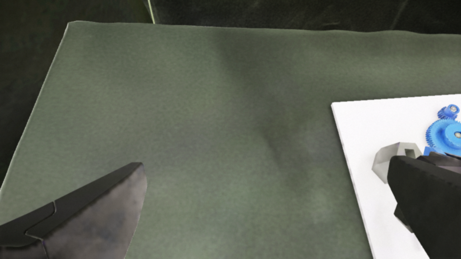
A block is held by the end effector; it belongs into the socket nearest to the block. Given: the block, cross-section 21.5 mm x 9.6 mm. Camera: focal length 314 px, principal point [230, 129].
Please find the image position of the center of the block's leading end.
[425, 154]
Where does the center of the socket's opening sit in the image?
[411, 159]
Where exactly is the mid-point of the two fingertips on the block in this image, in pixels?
[433, 156]
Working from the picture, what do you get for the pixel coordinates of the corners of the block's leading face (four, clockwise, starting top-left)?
[425, 146], [430, 146], [426, 162], [421, 161]
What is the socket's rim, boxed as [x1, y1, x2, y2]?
[404, 148, 418, 171]
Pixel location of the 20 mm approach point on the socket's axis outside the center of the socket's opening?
[426, 156]
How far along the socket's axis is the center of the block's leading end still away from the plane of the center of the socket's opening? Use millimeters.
19 mm
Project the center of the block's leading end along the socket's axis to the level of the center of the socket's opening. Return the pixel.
[411, 157]
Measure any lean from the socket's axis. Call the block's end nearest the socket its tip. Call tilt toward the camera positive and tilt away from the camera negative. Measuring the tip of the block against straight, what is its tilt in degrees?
-16°
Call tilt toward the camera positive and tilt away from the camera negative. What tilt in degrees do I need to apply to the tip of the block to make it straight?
+16°
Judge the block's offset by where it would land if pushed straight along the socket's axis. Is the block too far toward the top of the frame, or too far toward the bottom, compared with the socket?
Too far toward the top
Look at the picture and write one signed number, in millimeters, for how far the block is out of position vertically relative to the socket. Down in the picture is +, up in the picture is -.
-2 mm
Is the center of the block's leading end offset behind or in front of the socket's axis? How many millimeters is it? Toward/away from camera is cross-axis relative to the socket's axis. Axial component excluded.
1 mm behind
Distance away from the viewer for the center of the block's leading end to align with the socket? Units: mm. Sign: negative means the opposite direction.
-1
